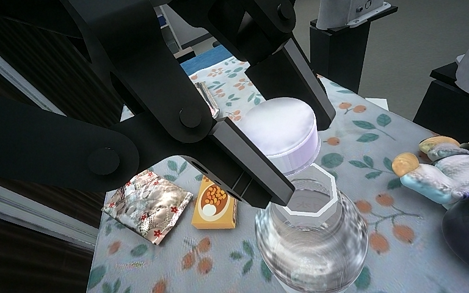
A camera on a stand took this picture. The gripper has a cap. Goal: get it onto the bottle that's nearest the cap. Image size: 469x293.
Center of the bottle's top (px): [303, 186]
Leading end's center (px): [279, 145]
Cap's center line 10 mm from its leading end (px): [273, 130]
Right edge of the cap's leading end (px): [319, 137]
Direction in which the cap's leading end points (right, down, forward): [0.39, 0.60, 0.70]
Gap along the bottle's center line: 12.3 mm
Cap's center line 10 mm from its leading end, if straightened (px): [276, 128]
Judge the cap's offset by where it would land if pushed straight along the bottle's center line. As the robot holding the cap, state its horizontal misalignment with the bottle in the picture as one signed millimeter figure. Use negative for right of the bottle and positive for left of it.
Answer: +6.9 mm
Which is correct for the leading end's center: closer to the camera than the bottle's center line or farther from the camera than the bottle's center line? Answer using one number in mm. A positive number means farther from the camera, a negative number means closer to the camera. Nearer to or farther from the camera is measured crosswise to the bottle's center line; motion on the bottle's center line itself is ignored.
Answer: 13.0
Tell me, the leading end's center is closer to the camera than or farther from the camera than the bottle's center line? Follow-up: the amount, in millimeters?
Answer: 13.0 mm farther
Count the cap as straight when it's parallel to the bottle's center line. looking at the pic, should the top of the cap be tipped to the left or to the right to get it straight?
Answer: right
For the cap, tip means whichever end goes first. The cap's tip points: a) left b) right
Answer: b
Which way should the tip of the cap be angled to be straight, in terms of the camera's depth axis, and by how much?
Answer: Toward the camera, 3°
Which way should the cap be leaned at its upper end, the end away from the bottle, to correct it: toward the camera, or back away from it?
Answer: Back away from it
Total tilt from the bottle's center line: 7°
